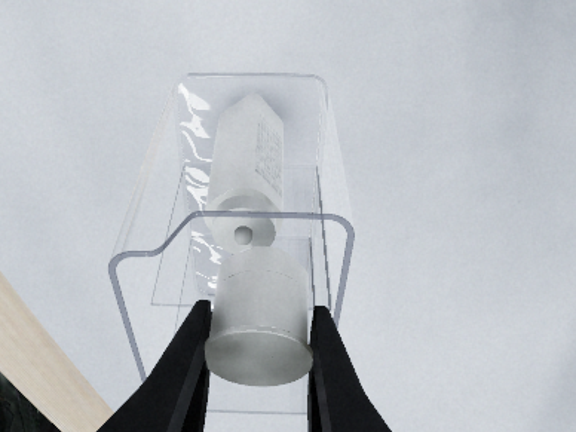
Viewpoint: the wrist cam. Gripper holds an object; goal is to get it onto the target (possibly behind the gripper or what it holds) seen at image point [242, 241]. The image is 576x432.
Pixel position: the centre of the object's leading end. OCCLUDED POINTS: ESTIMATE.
(262, 276)
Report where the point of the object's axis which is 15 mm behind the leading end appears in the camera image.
(259, 323)
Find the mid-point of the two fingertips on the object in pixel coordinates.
(261, 316)
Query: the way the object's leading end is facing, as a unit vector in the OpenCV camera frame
[0.07, -0.78, 0.63]
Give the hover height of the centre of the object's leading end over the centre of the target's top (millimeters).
15.5 mm
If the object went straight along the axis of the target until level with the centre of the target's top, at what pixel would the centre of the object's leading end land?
(264, 237)
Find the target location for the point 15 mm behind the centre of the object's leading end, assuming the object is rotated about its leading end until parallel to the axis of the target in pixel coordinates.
(261, 320)
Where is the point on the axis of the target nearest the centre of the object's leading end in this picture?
(239, 280)
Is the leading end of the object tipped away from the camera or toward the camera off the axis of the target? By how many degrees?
Toward, 4 deg
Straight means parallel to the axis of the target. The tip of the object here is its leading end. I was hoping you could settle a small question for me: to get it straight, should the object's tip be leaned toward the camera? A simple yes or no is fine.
No
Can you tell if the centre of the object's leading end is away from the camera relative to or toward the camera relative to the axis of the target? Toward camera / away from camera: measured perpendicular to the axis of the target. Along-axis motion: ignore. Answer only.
Toward
